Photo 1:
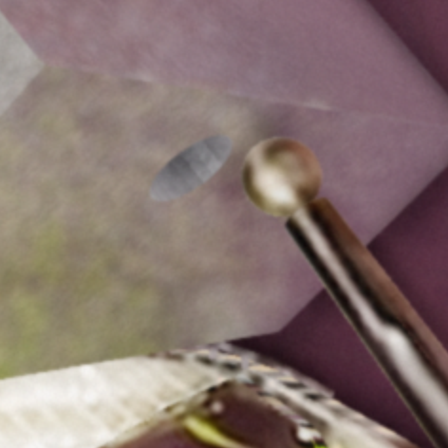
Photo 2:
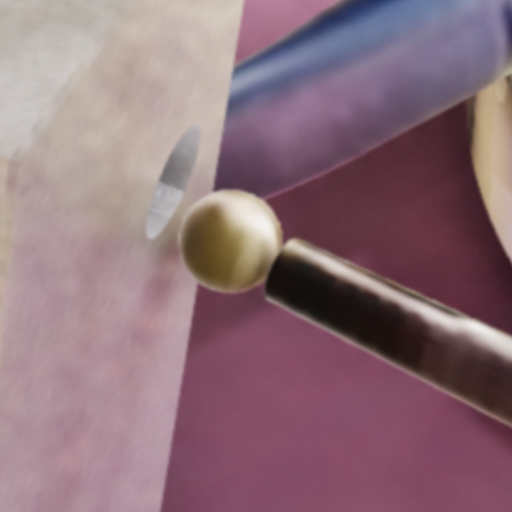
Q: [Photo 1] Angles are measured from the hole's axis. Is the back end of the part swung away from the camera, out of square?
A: Yes
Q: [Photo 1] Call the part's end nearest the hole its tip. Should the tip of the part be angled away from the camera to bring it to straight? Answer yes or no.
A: yes
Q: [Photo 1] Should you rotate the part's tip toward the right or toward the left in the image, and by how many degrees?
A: Toward the left, 2.4°
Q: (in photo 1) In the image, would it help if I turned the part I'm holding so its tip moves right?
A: No
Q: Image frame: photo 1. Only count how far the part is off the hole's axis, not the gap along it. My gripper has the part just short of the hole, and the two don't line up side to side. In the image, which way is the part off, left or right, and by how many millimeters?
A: Right, 7.7 mm
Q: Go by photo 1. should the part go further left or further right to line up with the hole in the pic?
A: further left
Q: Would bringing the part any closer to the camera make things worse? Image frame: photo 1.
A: No
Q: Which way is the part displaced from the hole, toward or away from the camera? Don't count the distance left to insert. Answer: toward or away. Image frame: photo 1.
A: away
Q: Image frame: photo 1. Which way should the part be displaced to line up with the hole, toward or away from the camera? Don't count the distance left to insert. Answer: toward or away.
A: toward
